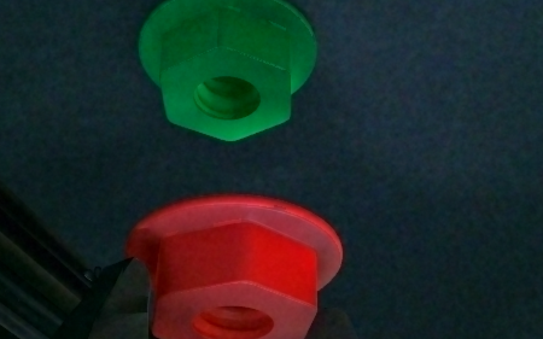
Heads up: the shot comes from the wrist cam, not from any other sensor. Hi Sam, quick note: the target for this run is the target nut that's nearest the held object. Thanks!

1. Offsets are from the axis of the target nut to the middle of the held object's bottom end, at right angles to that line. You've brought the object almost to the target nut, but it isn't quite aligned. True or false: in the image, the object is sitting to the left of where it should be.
False

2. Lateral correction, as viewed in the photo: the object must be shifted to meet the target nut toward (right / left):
Left

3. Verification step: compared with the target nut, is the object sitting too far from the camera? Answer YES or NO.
NO
